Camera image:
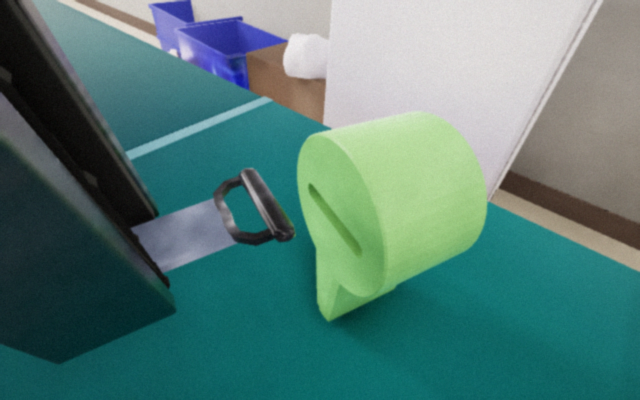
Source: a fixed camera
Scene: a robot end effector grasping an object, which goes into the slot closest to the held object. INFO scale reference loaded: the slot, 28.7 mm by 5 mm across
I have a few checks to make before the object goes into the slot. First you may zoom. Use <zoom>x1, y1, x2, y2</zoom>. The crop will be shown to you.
<zoom>120, 40, 410, 330</zoom>
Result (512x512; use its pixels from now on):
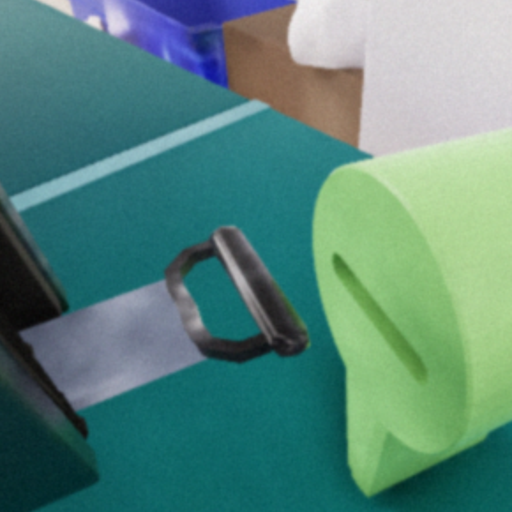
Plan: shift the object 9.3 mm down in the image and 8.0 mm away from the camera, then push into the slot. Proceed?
No. Tilt the object's rear end 6 degrees up in the image and 6 degrees toward the camera, pivoting on its leading end. Roll it 4 degrees clockwise, as seen from its rear end. Then make that move, and push it straight in.
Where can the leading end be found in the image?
(271, 277)
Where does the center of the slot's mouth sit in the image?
(374, 313)
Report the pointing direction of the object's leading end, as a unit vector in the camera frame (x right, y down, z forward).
[0.88, -0.39, 0.28]
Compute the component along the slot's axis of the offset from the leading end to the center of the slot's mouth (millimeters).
15.9 mm
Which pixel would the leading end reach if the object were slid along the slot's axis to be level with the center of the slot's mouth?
(377, 245)
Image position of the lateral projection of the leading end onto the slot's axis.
(278, 347)
